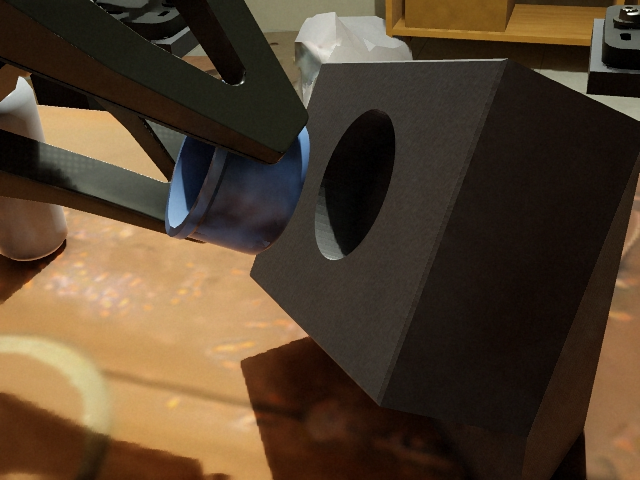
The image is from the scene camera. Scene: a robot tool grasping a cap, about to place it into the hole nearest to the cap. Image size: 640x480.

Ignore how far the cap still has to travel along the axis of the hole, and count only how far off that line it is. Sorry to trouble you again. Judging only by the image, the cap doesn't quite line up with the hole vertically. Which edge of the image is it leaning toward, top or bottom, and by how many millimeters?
Bottom, 5.9 mm
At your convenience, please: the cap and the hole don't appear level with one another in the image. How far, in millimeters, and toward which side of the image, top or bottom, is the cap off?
Toward the bottom, 5.9 mm
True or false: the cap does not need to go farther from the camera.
True
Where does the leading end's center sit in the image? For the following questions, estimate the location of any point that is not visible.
(279, 187)
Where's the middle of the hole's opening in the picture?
(351, 183)
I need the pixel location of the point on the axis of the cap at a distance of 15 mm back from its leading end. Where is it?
(216, 165)
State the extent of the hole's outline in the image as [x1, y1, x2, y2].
[314, 108, 395, 259]
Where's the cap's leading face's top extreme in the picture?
(302, 119)
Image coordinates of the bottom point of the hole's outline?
(326, 258)
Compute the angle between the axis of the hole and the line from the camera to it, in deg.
65°
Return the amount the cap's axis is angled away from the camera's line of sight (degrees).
71°
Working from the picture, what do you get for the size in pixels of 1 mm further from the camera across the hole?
1.8
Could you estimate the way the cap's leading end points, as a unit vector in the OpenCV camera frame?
[0.87, 0.28, 0.40]
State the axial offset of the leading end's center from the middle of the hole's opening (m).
0.0153 m
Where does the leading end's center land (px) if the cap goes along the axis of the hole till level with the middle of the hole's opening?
(339, 207)
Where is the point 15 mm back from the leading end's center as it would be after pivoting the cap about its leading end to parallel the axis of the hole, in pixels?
(215, 166)
